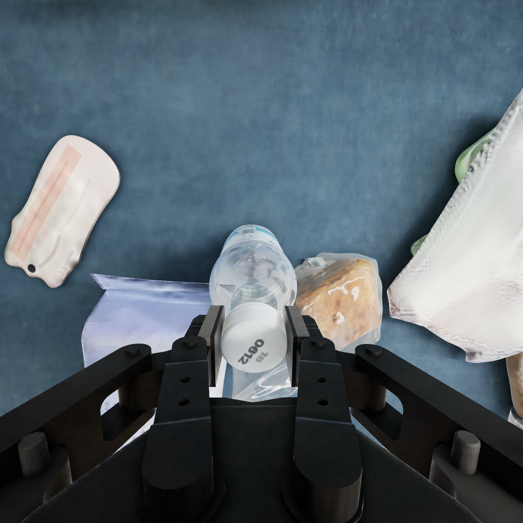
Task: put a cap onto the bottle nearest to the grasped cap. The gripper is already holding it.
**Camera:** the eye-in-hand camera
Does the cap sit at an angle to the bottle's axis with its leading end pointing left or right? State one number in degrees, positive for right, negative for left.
1

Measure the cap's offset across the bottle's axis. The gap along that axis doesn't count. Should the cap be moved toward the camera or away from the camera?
toward the camera

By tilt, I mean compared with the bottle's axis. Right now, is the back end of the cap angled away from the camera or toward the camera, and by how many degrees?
Away from the camera, 9 degrees
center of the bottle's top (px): (254, 316)
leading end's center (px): (253, 327)
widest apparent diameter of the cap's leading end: 61 px
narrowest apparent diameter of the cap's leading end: 51 px
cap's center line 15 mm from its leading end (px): (253, 346)
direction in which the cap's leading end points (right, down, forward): [-0.02, -0.40, 0.92]
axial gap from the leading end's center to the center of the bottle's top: 5.7 mm
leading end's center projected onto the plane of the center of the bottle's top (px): (253, 322)
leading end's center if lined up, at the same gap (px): (254, 320)
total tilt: 9 degrees
